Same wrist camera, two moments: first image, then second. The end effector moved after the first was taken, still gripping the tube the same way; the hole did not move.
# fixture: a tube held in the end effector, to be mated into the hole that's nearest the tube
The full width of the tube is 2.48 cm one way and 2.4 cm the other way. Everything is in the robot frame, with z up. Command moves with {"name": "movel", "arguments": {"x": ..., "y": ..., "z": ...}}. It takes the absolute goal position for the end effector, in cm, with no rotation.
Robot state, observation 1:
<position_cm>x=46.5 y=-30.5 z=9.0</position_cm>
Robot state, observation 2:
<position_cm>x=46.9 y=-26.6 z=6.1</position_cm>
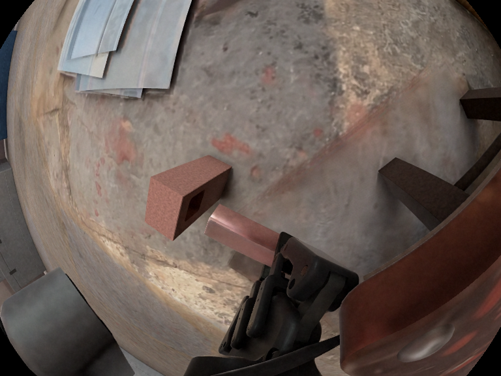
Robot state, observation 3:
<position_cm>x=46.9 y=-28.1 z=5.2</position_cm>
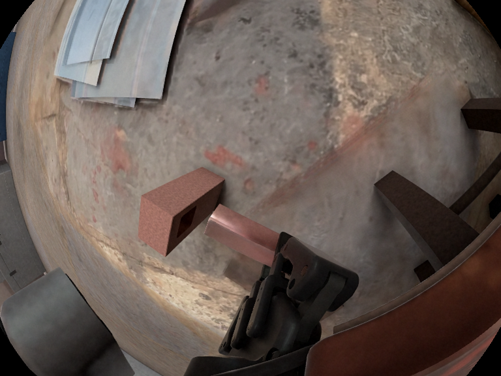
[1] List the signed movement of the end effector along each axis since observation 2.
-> x=0.0 y=-1.5 z=-0.9
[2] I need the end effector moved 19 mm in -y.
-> {"name": "movel", "arguments": {"x": 46.9, "y": -30.0, "z": 5.2}}
